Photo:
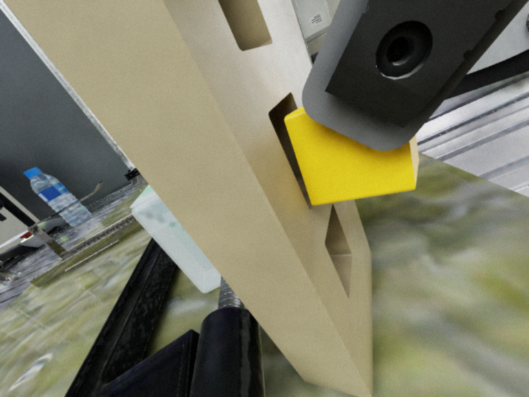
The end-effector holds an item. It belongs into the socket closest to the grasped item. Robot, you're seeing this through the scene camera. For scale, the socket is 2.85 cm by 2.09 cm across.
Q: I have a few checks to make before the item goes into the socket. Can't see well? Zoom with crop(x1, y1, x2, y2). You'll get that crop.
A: crop(200, 60, 420, 280)
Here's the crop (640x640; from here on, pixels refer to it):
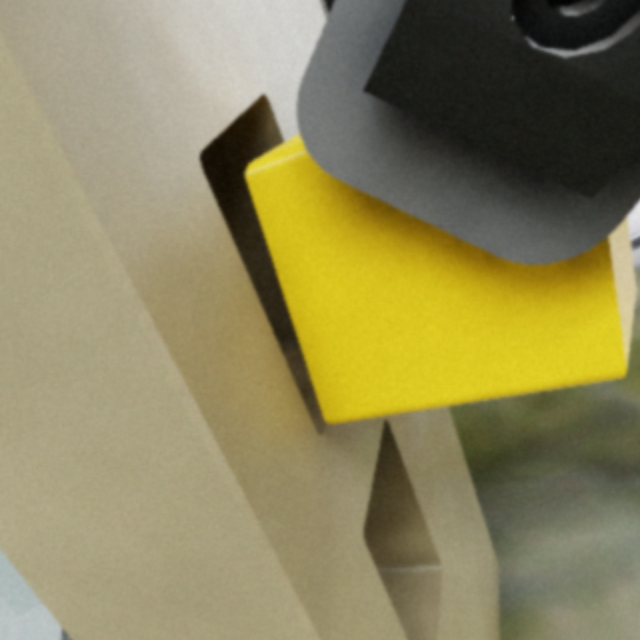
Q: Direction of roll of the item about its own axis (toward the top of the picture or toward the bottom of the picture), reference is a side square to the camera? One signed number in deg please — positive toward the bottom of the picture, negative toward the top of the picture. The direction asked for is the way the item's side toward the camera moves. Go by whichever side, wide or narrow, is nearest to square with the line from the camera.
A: +14
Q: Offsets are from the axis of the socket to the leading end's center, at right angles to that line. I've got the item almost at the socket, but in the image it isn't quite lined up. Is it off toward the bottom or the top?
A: bottom
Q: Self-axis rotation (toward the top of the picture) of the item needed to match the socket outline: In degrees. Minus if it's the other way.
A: -8
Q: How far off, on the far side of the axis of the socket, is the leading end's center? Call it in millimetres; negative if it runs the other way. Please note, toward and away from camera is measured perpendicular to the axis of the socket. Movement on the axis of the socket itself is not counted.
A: 0
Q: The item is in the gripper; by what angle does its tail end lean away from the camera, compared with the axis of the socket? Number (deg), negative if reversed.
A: +1
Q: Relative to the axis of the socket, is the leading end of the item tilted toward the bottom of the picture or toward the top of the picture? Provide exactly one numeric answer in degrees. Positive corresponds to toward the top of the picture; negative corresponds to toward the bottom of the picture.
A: +1
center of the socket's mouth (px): [292, 262]
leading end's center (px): [310, 276]
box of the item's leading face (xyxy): [241, 134, 358, 428]
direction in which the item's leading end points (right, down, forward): [-0.85, 0.15, 0.50]
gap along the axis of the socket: 1 mm
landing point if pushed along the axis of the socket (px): [297, 279]
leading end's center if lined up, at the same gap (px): [305, 258]
